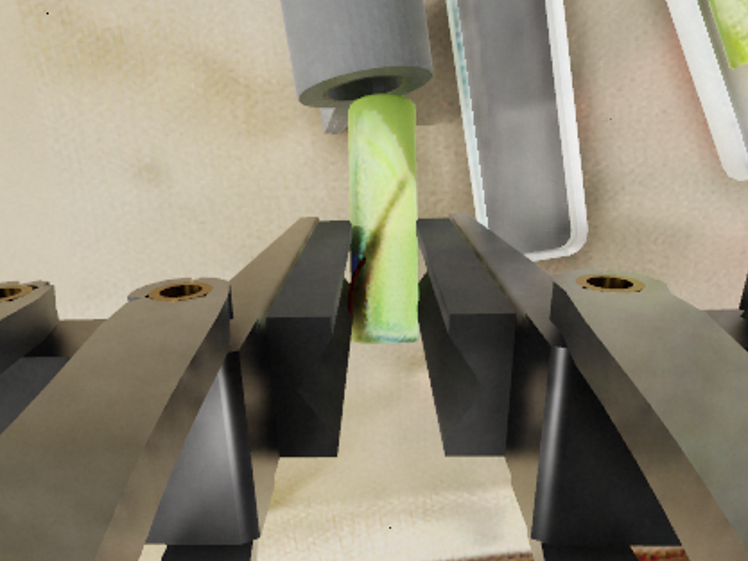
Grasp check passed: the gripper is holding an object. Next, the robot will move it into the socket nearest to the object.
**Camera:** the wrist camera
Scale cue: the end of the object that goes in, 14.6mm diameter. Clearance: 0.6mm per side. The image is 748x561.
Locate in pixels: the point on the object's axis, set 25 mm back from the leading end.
(383, 219)
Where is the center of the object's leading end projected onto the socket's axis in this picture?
(367, 104)
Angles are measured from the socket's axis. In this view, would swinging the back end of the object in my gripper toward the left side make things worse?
Yes
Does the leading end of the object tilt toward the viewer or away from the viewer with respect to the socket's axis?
Away
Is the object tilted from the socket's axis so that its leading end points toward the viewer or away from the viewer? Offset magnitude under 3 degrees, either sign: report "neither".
Away
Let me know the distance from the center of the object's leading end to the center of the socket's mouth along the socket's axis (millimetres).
3.0
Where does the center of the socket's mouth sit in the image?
(364, 89)
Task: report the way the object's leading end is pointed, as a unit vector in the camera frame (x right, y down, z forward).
[-0.01, -1.00, 0.02]
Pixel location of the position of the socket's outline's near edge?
(362, 79)
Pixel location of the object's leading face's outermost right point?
(415, 104)
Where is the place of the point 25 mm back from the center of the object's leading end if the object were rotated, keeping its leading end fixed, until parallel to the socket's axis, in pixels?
(398, 220)
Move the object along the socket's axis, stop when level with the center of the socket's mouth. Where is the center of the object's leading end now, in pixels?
(379, 92)
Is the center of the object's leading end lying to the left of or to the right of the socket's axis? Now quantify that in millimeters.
3.1 mm right
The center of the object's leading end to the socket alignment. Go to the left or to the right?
Left
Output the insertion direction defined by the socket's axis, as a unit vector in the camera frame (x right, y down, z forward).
[-0.16, -0.97, -0.15]
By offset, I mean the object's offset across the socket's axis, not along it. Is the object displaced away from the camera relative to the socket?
Yes
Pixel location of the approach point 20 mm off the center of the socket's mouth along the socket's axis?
(379, 185)
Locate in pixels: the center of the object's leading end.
(381, 106)
